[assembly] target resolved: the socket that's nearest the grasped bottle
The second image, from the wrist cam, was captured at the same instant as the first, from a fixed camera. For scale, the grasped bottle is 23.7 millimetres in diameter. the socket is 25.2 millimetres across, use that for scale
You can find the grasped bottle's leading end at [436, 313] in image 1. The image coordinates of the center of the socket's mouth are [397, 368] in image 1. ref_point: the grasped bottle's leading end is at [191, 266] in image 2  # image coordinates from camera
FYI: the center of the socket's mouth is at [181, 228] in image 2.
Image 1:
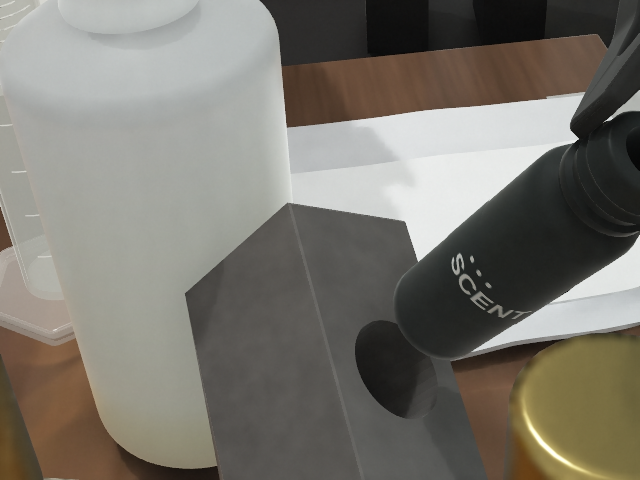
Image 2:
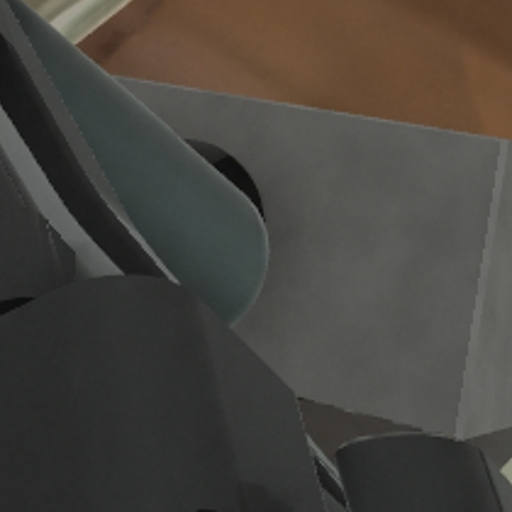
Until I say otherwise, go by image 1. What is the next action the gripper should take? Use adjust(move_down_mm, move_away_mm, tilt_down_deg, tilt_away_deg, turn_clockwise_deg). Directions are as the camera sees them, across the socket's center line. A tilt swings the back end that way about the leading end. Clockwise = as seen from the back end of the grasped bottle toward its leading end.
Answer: adjust(5.8, -6.9, 1, 19, 0)
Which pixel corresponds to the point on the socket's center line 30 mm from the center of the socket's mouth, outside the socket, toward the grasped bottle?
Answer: [486, 312]
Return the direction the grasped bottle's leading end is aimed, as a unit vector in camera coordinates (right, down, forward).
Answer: [-0.35, 0.39, 0.85]
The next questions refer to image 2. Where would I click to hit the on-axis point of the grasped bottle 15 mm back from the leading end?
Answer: [140, 226]
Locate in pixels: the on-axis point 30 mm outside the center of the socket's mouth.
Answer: [85, 222]
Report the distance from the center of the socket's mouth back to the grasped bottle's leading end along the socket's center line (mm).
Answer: 13 mm
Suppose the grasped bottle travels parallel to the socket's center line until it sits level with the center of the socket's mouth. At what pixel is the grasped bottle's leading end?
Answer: [230, 266]
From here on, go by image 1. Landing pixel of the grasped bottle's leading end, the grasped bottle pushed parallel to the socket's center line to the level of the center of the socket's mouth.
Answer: [399, 337]
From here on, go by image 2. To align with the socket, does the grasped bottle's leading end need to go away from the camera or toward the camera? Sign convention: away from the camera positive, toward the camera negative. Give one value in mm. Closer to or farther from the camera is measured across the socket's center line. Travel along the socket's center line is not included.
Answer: +7
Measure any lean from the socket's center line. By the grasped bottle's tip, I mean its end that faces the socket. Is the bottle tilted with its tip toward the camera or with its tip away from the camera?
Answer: It's tilted 3.9° with its tip toward the camera.
